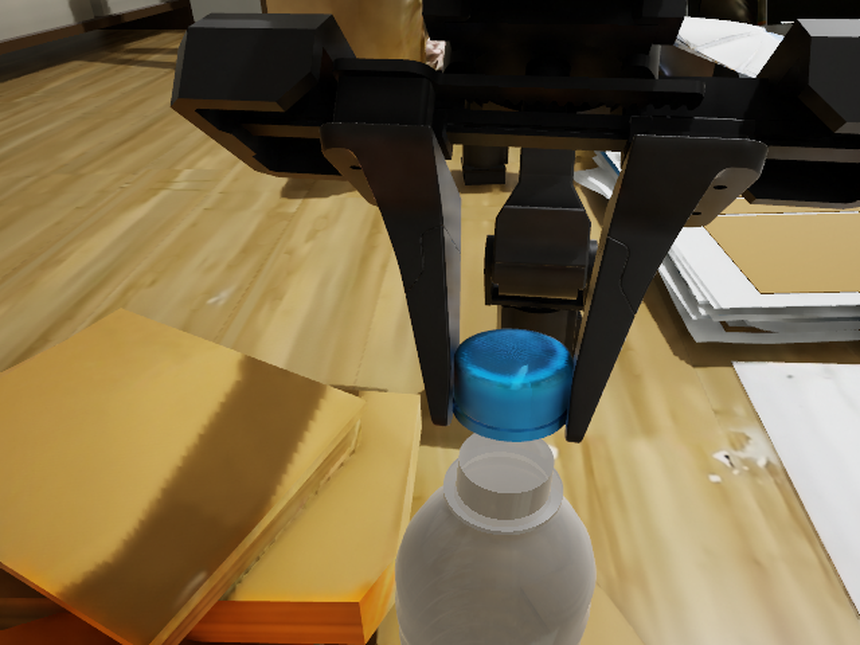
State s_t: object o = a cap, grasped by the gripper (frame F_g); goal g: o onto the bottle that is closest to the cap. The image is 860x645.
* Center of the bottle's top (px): [506, 457]
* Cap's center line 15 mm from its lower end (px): [512, 357]
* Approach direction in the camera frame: [0.03, 0.84, 0.54]
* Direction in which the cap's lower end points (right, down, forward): [0.02, 0.89, 0.46]
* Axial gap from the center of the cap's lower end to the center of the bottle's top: 13.4 mm
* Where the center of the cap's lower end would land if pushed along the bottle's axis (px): [508, 441]
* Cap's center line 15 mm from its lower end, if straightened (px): [512, 360]

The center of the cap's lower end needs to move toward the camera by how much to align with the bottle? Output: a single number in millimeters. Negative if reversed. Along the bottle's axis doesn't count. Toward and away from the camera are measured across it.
6.3

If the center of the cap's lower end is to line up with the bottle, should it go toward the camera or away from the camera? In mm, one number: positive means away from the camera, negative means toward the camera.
-6.3

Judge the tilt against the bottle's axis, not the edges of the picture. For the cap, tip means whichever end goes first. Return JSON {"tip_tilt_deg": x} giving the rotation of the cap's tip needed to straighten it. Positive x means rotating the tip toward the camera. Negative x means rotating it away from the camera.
{"tip_tilt_deg": -5}

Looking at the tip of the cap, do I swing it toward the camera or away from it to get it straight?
Away
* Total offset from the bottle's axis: 6.3 mm
